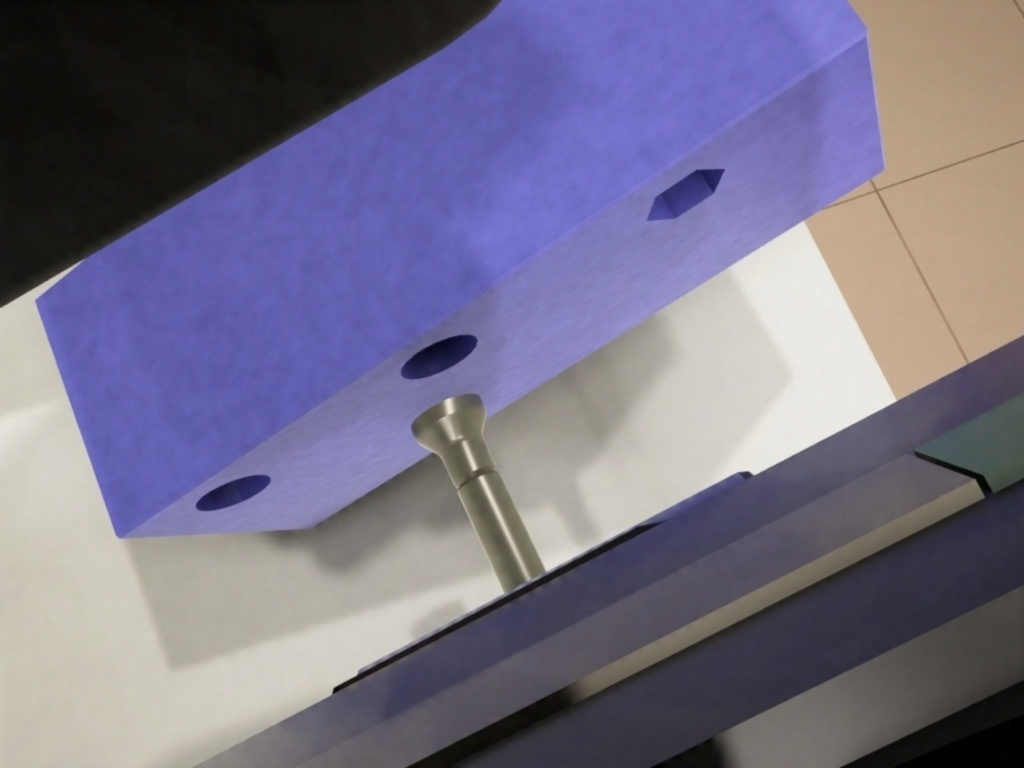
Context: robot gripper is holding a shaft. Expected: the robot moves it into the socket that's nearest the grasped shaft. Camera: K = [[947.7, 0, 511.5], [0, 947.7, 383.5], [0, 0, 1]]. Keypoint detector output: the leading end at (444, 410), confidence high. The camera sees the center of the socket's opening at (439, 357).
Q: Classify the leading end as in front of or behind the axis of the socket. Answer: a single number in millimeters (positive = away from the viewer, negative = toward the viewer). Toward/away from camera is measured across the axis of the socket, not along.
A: -0.3
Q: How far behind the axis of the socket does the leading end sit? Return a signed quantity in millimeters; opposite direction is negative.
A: -0.3
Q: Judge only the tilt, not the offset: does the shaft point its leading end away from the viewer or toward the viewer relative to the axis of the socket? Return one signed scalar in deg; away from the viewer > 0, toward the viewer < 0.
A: +2
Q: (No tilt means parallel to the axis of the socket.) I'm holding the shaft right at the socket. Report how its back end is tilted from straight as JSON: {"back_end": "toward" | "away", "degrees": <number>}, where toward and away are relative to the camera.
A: {"back_end": "toward", "degrees": 2}
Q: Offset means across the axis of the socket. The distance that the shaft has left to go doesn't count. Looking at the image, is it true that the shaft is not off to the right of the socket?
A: Yes
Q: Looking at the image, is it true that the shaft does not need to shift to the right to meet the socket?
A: No
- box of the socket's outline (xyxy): [400, 334, 477, 379]
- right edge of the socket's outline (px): (477, 339)
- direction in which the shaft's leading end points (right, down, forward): [-0.43, -0.85, 0.32]
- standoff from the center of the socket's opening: 7.2 mm
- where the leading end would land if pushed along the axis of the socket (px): (422, 364)
